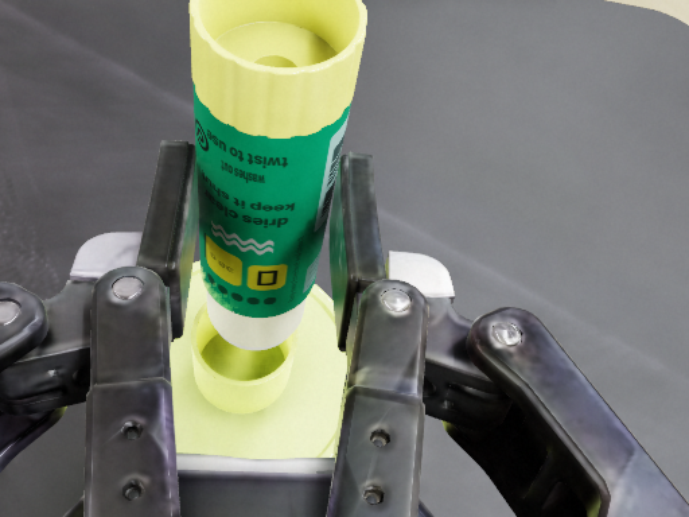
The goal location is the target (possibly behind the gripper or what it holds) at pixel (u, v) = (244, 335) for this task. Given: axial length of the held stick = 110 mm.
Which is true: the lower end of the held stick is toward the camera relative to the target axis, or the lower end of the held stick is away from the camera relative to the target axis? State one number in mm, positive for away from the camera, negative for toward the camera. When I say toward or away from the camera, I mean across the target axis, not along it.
4.9
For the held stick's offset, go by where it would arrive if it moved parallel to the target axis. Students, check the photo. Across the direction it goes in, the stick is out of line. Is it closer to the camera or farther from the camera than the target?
Farther
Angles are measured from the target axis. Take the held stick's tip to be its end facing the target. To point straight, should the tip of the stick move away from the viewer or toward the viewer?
away
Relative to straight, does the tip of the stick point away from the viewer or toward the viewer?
toward
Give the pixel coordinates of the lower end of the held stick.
(255, 311)
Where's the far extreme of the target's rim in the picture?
(248, 291)
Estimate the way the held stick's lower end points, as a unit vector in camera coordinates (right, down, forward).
[-0.13, 0.52, 0.84]
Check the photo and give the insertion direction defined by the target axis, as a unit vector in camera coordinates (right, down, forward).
[-0.13, 0.45, 0.88]
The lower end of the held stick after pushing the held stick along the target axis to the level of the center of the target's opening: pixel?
(254, 320)
